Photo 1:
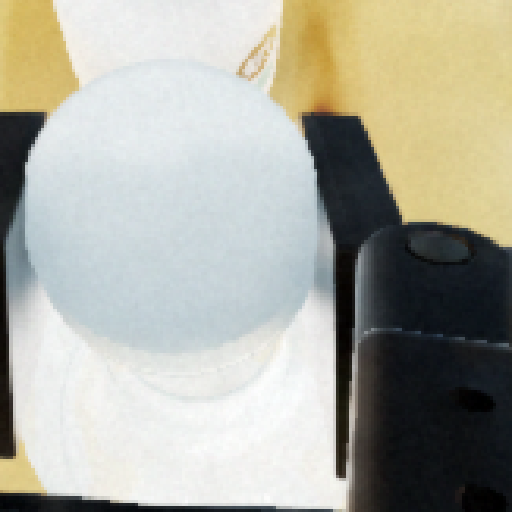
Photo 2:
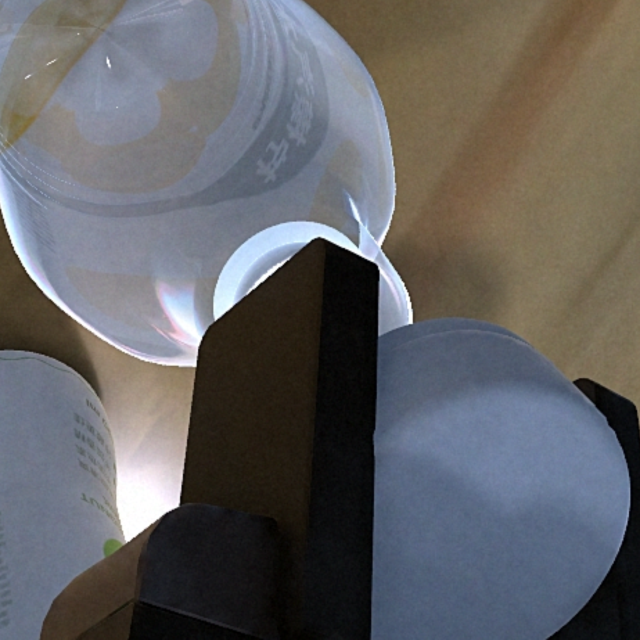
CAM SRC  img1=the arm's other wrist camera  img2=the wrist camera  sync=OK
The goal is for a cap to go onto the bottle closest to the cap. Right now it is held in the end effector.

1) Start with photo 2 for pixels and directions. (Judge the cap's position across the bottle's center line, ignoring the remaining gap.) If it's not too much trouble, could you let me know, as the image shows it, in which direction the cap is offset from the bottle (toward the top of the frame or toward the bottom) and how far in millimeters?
Toward the top of the frame, 2.4 mm
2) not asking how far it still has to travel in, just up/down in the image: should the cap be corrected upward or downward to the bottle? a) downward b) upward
a
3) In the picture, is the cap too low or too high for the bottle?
It's too high in the picture.
